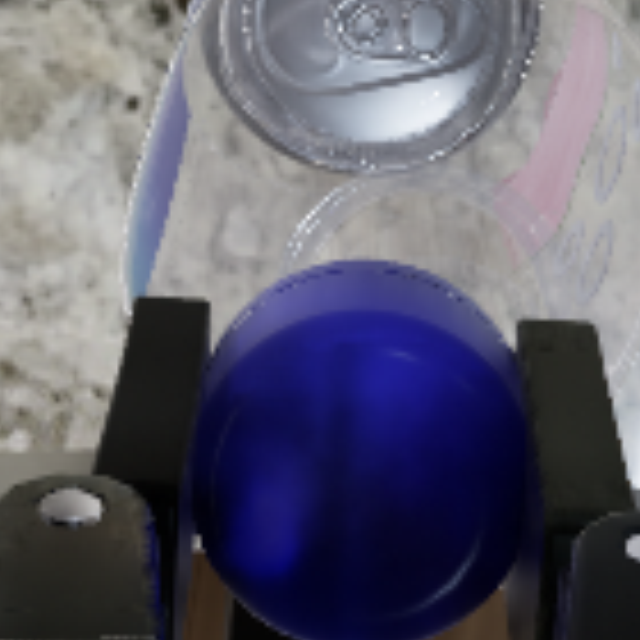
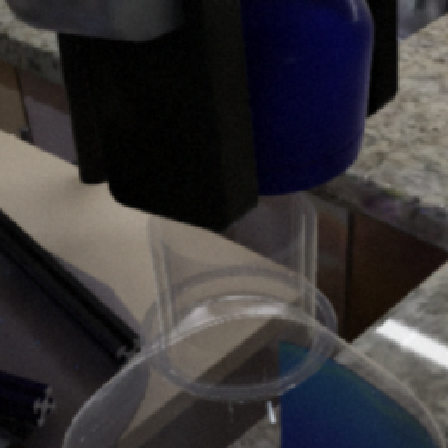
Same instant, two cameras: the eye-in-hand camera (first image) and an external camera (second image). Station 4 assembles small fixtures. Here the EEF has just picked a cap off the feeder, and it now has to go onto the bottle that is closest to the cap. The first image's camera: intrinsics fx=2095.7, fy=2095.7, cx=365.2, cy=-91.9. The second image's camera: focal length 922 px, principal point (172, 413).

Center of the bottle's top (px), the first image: (432, 380)
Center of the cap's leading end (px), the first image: (362, 420)
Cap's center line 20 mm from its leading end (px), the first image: (362, 497)
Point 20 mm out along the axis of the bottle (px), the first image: (445, 463)
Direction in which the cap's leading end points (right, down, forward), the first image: [0.00, -0.08, 1.00]
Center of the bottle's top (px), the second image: (231, 220)
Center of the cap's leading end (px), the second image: (255, 137)
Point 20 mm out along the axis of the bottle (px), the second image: (224, 93)
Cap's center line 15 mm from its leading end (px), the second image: (259, 35)
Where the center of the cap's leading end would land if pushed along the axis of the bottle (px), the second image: (257, 196)
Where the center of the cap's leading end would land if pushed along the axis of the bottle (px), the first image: (360, 380)
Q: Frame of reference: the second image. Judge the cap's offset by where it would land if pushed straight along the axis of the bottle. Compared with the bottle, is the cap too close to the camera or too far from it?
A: Too far
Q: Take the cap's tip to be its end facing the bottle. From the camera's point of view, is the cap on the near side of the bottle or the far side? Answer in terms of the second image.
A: The far side.
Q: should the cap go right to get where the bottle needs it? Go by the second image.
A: no
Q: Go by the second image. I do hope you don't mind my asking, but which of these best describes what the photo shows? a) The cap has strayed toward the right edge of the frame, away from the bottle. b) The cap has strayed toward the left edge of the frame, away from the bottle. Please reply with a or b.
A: a
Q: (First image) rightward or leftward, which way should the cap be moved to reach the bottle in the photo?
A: rightward
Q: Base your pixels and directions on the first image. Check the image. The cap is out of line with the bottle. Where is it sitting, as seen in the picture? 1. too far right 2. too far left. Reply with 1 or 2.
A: 2
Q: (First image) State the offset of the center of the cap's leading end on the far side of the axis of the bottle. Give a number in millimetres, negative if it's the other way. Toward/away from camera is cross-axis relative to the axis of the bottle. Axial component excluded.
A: -0.7
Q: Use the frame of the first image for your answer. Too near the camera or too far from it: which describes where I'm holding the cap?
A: Too near the camera.
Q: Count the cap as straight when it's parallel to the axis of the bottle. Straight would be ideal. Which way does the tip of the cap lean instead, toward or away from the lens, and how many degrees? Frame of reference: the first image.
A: Away from the lens, 4°
